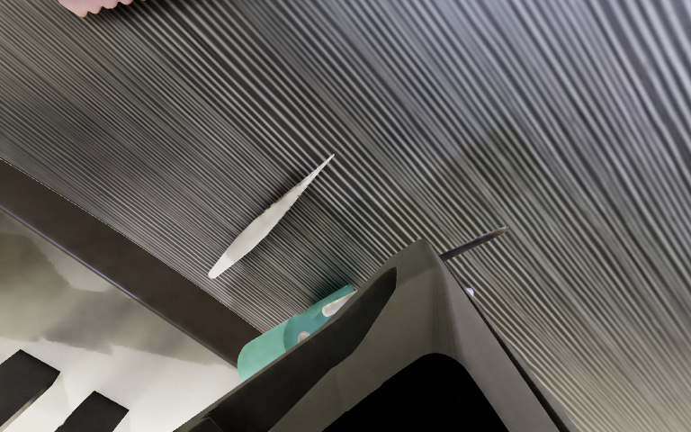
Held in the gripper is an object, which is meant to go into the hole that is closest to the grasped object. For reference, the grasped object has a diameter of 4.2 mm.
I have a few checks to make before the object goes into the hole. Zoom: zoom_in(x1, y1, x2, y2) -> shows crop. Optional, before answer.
zoom_in(270, 260, 370, 360)
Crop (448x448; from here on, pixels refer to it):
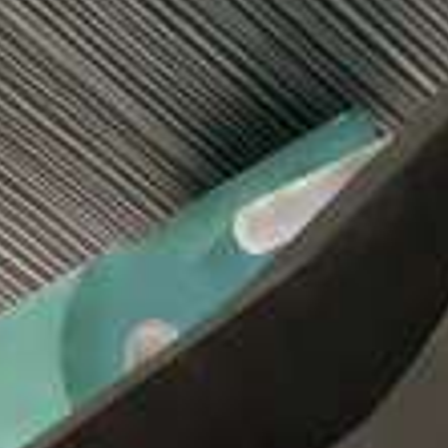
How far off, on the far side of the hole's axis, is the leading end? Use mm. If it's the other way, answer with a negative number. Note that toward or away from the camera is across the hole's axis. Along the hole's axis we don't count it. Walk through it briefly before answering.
Leading end at (251, 229), hole at (157, 359)
Gap along the axis ≈ 10.2 mm
Pushed straight in, it lands at (180, 268)
Its miss has a component of 55.5 px farther from the camera
Scale that way ≈ 8.76 px/mm
Offset = 55.5 / 8.76 = 6.3 mm
=> +6.3
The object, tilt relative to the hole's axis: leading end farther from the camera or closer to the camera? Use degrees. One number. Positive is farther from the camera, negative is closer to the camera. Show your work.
Leading end at (251, 229)
10 mm back along its center line: (315, 199)
If it were straight, that would be at (328, 187)
The difference has a component of 14.5 px closer to the camera
At about 7.86 px/mm, that's 14.5 / 7.86 = 1.8 mm
Its back end leans asin(1.8 / 10) = 10° that way, so its leading end points farther from the camera
=> +10
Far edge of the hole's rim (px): (179, 346)
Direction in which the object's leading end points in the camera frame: [-0.58, 0.48, 0.65]
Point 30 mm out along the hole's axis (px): (403, 238)
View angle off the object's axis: 35°
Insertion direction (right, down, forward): [-0.68, 0.53, 0.50]
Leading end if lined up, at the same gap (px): (232, 322)
